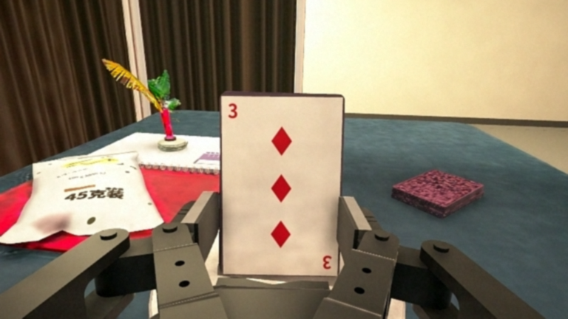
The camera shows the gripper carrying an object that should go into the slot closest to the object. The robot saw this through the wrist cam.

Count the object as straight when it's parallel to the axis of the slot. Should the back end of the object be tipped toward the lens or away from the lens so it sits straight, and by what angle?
Toward the lens, 13°
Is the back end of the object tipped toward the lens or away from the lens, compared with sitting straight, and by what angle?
Away from the lens, 13°
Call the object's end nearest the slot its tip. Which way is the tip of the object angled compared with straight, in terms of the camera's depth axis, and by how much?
Toward the camera, 13°
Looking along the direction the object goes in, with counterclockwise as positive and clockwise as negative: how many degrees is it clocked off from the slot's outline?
5°
